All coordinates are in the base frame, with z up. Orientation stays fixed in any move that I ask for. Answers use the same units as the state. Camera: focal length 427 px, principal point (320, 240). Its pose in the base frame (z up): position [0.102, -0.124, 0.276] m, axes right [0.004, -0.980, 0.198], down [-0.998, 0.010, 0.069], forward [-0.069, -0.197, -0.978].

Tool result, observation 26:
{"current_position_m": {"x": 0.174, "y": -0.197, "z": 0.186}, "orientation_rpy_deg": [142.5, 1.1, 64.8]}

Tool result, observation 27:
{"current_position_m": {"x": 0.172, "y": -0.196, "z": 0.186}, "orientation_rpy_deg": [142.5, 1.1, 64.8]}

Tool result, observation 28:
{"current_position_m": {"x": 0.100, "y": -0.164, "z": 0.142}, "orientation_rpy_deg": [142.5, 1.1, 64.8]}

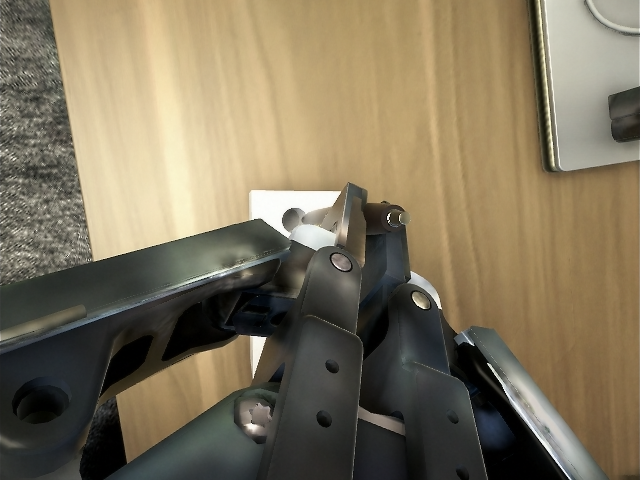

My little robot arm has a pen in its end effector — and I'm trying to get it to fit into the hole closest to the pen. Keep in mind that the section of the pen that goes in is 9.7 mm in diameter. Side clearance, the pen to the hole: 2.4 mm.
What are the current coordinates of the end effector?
{"x": 0.100, "y": -0.164, "z": 0.142}
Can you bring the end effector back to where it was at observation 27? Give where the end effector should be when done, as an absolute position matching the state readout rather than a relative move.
{"x": 0.172, "y": -0.196, "z": 0.186}
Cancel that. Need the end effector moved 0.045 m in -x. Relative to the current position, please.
{"x": -0.045, "y": 0.000, "z": 0.000}
